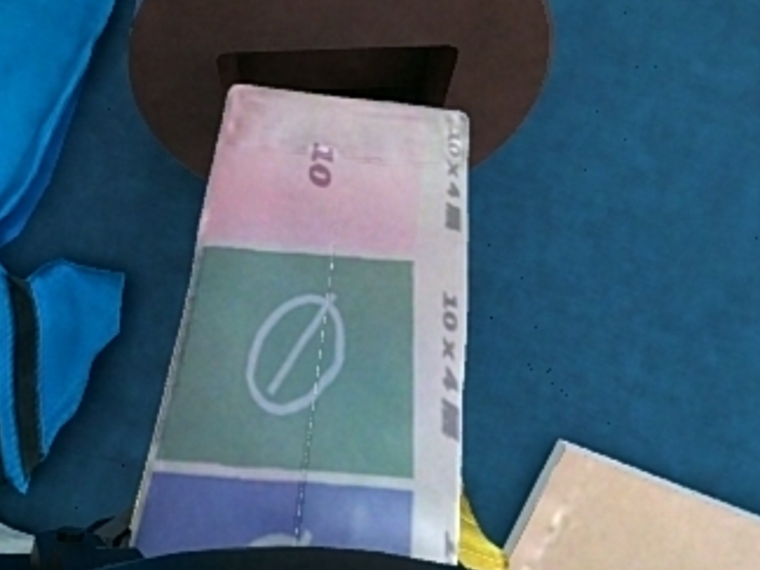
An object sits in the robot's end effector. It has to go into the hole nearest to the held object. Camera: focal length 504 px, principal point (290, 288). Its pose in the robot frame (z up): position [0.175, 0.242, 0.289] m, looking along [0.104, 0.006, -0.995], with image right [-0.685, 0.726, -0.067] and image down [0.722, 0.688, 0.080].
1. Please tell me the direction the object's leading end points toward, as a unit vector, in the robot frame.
[-0.72, -0.53, -0.44]

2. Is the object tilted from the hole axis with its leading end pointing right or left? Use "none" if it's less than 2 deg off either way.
Right

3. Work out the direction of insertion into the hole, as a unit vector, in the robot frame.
[-0.64, -0.62, -0.45]

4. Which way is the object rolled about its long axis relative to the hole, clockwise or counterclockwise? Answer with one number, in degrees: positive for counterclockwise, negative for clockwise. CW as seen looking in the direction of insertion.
-6

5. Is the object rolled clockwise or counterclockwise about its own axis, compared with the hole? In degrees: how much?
Clockwise, 6 deg

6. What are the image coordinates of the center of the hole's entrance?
(333, 109)

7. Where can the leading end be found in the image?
(340, 142)

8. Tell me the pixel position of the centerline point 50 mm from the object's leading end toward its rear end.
(324, 272)

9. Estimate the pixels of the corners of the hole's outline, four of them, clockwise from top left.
(212, 53), (462, 44), (429, 152), (238, 157)

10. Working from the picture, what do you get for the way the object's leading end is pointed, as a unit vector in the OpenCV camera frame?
[0.13, -0.92, 0.36]

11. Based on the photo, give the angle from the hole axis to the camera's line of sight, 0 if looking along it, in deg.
48 deg

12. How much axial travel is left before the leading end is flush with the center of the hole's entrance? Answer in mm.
13.4 mm

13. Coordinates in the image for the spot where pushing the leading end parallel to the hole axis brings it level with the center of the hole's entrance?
(339, 111)

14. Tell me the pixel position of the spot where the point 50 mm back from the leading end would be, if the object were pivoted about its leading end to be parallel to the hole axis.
(343, 273)
